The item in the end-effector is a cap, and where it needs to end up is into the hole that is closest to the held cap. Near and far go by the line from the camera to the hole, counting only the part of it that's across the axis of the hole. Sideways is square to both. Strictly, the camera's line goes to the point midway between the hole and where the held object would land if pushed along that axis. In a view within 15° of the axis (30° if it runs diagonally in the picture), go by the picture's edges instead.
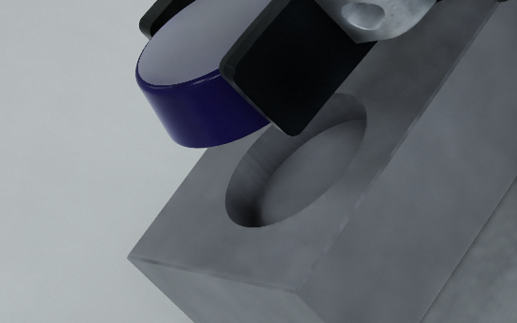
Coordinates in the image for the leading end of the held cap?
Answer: x=248, y=88
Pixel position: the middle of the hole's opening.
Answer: x=294, y=159
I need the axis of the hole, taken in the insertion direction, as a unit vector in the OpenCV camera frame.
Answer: [0.62, 0.64, 0.45]
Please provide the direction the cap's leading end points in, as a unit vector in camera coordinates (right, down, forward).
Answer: [0.49, 0.74, 0.45]
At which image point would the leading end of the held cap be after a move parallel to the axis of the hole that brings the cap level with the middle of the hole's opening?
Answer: x=339, y=186
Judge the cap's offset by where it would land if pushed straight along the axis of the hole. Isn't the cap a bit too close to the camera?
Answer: Yes
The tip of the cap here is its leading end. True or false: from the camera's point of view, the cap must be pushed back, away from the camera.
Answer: True
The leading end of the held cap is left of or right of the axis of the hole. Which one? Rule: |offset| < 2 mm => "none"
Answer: right
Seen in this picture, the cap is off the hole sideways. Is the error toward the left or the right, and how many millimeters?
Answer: Toward the right, 3.5 mm
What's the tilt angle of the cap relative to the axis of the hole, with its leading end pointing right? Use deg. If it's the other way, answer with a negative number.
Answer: -10
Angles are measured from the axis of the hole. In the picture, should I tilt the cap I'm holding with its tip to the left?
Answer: No
